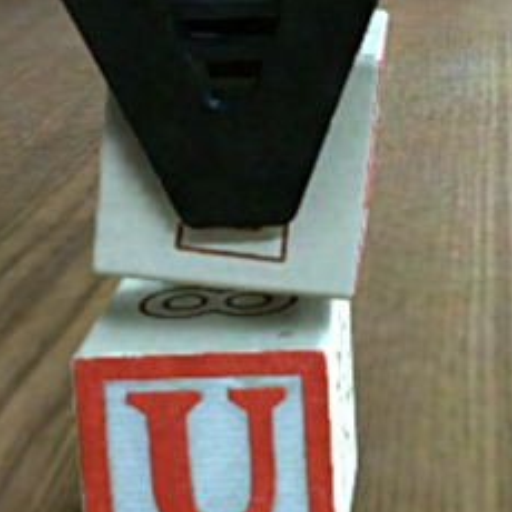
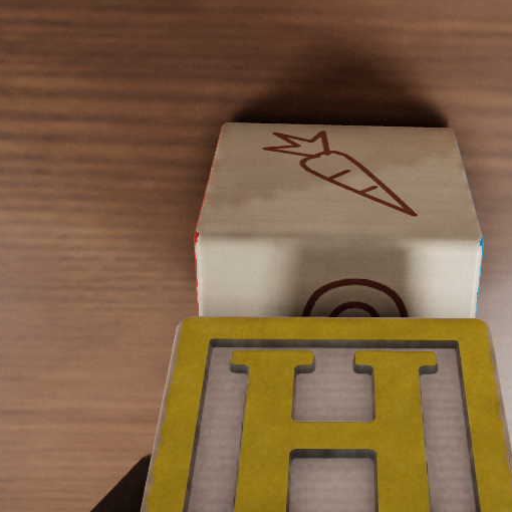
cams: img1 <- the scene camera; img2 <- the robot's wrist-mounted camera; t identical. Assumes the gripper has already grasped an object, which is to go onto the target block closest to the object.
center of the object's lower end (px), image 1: [237, 250]
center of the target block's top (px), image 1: [217, 306]
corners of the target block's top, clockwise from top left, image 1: [121, 270], [347, 263], [328, 347], [68, 355]
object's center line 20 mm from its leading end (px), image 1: [252, 93]
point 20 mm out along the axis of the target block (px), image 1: [207, 150]
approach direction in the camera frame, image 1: [0.02, 0.98, 0.21]
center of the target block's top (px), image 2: [336, 356]
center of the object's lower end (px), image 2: [333, 421]
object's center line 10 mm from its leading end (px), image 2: [332, 502]
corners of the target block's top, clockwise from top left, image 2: [190, 234], [487, 239], [463, 463], [201, 460]
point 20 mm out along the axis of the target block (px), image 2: [336, 489]
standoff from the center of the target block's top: 7 mm
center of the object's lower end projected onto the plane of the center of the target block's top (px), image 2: [333, 378]
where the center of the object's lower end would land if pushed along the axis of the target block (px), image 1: [241, 305]
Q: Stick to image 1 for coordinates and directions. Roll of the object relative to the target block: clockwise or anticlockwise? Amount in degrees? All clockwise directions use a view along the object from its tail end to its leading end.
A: anticlockwise, 1°
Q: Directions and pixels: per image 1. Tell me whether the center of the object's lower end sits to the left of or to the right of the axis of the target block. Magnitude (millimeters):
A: right, 3 mm
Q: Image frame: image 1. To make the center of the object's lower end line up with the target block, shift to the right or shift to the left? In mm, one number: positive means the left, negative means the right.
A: 3
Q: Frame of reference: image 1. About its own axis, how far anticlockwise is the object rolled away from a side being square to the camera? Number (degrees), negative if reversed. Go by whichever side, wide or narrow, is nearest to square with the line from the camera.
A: -5
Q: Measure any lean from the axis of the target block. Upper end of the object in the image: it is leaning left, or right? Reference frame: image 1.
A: right
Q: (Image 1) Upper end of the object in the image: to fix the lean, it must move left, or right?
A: left
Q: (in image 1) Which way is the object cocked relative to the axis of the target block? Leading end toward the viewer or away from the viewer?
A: away
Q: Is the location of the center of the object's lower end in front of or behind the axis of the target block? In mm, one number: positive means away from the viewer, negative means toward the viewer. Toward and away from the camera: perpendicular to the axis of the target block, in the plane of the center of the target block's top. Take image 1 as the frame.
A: -1
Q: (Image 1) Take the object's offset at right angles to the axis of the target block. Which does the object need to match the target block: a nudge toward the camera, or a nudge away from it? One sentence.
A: It needs a nudge away from the camera.
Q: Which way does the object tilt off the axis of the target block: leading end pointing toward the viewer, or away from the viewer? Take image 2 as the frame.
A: toward
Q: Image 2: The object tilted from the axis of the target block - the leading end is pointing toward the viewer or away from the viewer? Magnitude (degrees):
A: toward, 9°
